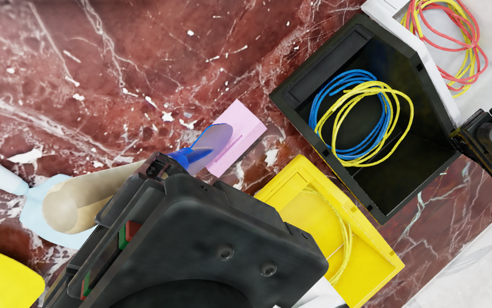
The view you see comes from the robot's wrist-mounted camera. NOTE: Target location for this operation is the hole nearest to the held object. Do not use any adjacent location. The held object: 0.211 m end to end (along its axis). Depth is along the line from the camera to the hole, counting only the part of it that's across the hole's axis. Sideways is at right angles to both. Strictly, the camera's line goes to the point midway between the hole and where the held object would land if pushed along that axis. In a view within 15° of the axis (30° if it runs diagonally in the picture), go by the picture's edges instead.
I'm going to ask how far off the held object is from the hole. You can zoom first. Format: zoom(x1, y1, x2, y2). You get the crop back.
zoom(130, 40, 300, 210)
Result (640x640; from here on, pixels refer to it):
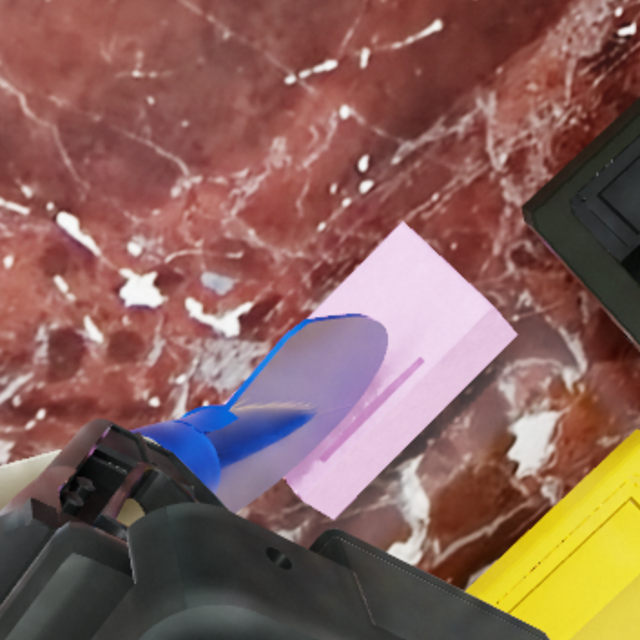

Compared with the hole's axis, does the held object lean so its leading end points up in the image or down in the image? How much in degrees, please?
Up, 15 degrees

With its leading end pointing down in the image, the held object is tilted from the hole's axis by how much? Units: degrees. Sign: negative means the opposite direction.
-15

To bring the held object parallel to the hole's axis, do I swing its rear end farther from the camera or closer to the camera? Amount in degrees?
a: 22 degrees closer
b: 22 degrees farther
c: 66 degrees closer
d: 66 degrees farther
b

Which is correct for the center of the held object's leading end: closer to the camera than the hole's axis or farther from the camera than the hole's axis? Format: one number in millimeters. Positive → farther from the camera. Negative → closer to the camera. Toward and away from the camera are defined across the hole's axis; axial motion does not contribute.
-1

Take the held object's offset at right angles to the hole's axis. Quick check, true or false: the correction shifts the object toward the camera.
False

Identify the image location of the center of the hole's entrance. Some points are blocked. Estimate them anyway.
(371, 409)

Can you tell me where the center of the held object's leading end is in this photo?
(354, 402)

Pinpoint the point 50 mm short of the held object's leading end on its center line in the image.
(279, 426)

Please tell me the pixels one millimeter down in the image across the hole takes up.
4.0

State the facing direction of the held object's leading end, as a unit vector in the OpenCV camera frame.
[0.25, -0.11, 0.96]

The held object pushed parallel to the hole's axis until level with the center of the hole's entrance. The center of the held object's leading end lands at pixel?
(371, 416)
